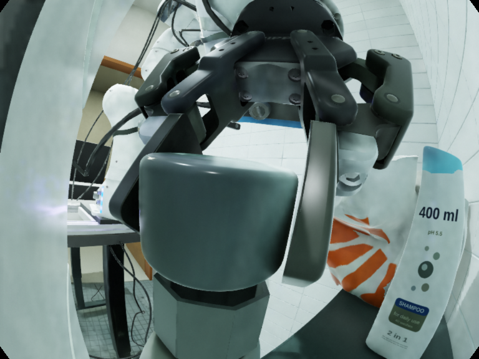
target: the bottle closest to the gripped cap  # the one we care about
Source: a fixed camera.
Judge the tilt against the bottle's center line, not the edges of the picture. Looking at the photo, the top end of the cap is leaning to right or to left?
left
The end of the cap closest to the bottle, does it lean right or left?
It leans right.
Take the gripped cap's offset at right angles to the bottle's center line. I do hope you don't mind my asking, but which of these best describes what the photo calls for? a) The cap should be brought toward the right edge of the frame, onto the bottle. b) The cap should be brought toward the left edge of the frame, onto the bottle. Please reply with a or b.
a
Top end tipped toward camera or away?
toward
